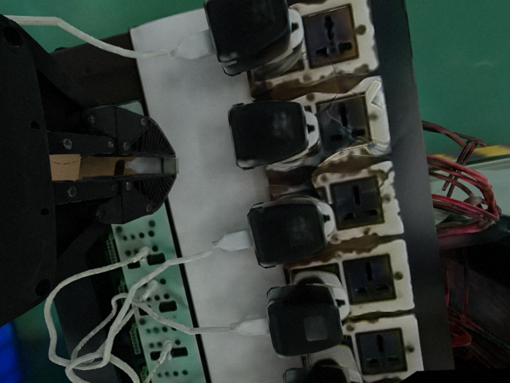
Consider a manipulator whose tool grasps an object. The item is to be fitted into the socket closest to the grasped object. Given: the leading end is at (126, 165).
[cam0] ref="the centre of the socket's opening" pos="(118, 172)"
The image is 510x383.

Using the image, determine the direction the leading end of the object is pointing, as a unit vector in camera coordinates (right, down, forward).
[-0.99, -0.03, 0.12]
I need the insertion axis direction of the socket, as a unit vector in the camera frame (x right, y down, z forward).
[-0.97, -0.24, 0.01]
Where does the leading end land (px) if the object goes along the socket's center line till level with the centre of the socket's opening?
(123, 164)
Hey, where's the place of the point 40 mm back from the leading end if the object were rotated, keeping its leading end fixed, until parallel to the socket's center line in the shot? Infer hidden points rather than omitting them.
(174, 176)
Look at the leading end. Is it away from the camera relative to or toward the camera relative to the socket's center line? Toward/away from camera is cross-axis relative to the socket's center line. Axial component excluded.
Away
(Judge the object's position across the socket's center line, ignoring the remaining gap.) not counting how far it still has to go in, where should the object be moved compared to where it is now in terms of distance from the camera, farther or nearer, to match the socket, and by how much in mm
nearer, 3 mm
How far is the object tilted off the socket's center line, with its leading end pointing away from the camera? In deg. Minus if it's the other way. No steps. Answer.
+7
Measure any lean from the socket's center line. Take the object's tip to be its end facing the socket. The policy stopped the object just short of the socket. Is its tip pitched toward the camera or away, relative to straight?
Its tip is pitched away from the camera.
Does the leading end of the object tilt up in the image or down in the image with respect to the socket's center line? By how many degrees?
Down, 12 degrees
